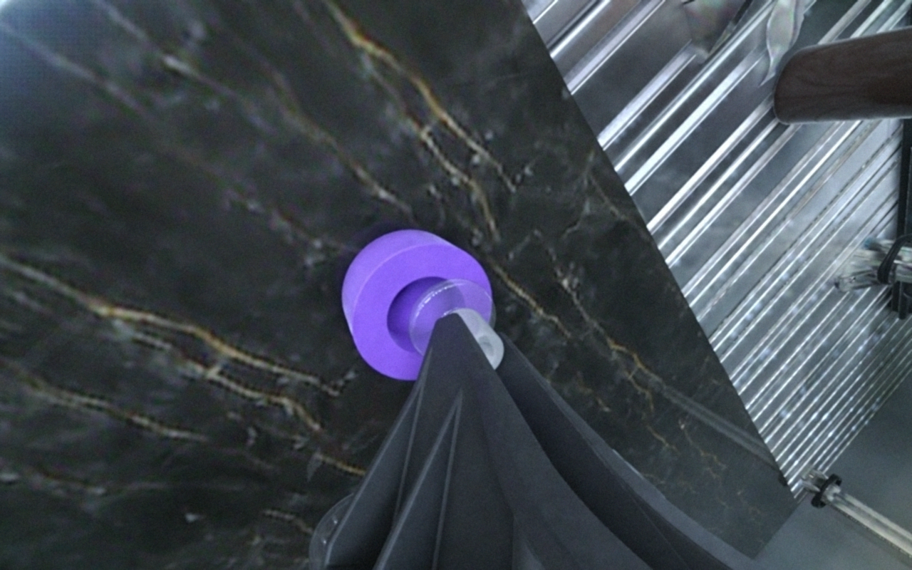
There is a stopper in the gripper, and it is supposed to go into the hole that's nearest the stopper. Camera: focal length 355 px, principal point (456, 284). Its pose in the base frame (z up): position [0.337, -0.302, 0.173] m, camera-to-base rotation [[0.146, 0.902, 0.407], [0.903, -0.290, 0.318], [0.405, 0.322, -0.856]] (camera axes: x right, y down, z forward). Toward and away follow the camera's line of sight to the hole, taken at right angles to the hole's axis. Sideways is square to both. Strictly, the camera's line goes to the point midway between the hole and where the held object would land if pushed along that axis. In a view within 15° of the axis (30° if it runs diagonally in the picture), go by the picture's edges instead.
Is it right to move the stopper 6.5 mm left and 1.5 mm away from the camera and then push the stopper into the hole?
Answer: No. Tilt the stopper's tail end 3° right, pivoting on its leading end. Then make that move, and push it straight in.
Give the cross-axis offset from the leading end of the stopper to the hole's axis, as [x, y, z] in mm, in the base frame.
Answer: [4.3, -5.1, 0.0]
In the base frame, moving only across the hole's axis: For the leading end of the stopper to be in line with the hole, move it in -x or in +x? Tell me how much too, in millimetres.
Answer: 4.3 mm +x
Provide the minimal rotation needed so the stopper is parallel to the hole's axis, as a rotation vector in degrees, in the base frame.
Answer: [-3, -1, 0]
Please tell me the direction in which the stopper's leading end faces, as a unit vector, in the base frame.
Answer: [-0.02, 0.05, -1.00]
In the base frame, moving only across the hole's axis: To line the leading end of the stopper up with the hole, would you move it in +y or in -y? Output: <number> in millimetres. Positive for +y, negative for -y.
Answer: -5.1
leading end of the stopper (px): (450, 319)
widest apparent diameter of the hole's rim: 84 px
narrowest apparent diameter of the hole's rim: 71 px
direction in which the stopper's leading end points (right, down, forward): [-0.36, -0.35, 0.86]
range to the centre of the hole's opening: 16.6 cm
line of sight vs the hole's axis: 31°
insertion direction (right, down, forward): [-0.40, -0.32, 0.86]
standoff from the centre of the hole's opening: 16.7 mm
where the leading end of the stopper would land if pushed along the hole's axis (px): (436, 304)
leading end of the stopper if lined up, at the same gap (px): (441, 331)
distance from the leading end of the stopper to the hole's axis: 6.6 mm
